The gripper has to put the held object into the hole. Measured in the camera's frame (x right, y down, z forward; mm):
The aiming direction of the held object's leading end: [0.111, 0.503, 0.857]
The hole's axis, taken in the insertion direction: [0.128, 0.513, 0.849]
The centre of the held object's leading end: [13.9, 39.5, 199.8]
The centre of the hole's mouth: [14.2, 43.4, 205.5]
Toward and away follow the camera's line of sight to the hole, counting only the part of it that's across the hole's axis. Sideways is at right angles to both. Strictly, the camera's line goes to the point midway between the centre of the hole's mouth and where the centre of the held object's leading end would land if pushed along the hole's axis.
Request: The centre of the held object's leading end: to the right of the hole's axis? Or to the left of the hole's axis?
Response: Right

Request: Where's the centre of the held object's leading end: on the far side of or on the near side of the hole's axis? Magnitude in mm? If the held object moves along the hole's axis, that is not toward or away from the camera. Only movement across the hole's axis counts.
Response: Far side, 0.3 mm

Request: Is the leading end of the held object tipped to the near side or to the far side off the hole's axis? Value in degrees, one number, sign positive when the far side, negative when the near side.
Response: +1

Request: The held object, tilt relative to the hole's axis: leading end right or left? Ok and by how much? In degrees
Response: Left, 1°
